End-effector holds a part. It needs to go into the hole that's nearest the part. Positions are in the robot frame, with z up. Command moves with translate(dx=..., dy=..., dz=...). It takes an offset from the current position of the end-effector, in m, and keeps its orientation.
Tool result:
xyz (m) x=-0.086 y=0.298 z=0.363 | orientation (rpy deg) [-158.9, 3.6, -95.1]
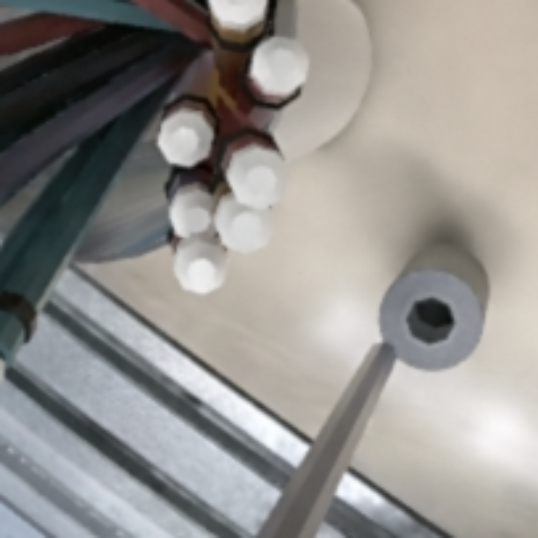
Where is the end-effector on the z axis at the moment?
0.363
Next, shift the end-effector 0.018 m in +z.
translate(dx=0.000, dy=0.000, dz=0.018)
